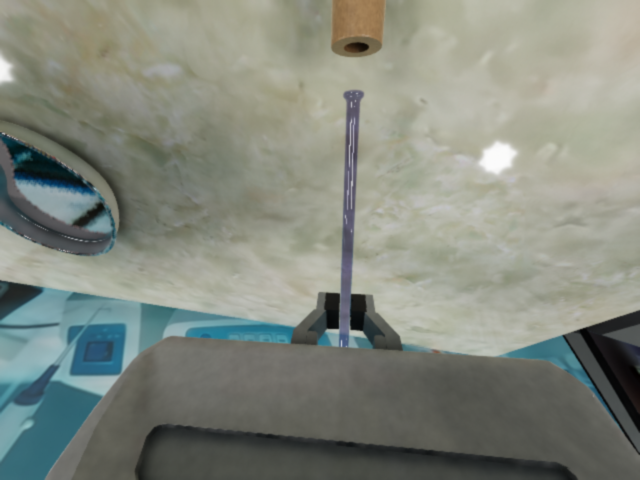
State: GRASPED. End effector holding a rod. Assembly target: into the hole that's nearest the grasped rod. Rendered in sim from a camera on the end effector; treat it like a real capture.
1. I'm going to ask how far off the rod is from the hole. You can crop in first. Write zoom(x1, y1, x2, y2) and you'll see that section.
zoom(240, 30, 430, 220)
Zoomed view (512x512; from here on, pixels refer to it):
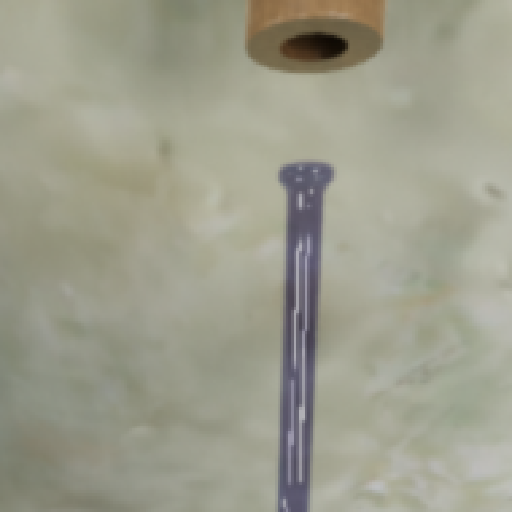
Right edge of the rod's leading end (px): (336, 163)
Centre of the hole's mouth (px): (313, 48)
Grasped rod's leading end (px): (306, 164)

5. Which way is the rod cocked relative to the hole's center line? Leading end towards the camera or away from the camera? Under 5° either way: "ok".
ok

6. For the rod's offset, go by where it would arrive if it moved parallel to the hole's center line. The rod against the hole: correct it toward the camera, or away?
toward the camera
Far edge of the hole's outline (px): (312, 61)
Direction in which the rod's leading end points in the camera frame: [0.00, -0.94, -0.35]
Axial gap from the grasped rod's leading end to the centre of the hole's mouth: 15 mm
